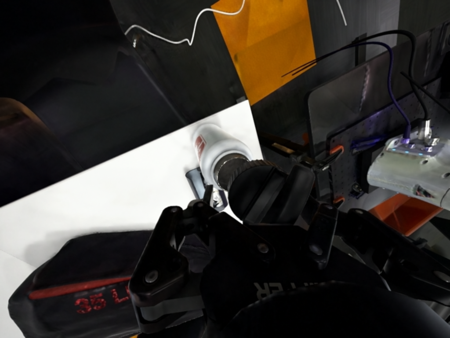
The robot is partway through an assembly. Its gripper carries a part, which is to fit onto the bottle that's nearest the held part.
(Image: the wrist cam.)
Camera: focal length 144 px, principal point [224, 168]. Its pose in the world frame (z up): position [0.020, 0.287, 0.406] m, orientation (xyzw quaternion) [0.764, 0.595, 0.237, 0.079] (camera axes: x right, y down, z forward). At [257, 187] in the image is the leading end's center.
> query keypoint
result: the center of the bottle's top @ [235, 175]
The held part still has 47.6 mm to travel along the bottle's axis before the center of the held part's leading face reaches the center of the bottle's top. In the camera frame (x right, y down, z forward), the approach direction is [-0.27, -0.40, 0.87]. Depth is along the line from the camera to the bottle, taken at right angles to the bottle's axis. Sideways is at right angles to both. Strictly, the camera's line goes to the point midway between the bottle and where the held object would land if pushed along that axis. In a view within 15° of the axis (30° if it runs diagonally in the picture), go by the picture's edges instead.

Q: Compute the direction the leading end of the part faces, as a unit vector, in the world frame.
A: [0.15, 0.24, -0.96]
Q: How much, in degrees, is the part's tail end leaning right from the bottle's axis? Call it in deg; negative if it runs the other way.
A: -9
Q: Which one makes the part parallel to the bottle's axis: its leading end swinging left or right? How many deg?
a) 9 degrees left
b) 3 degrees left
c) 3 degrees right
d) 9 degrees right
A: a
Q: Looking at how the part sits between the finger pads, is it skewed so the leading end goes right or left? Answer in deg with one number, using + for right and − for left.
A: 0
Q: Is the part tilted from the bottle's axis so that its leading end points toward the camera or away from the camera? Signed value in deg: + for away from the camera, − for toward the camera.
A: +14
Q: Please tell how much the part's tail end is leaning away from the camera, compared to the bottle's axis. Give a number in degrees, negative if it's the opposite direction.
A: -14
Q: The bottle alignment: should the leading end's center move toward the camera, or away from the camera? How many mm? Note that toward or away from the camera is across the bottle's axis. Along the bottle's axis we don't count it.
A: 0.5 mm away
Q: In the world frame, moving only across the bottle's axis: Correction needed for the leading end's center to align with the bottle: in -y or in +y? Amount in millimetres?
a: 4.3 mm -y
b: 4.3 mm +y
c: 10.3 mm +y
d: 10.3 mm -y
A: d
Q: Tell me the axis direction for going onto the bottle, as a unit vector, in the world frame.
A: [0.00, 0.00, -1.00]
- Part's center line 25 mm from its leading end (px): [262, 198]
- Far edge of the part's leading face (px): [272, 207]
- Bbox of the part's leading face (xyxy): [227, 159, 286, 212]
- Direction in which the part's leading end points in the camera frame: [0.00, -0.32, 0.95]
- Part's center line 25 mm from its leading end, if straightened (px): [268, 200]
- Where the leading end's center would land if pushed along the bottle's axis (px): [241, 170]
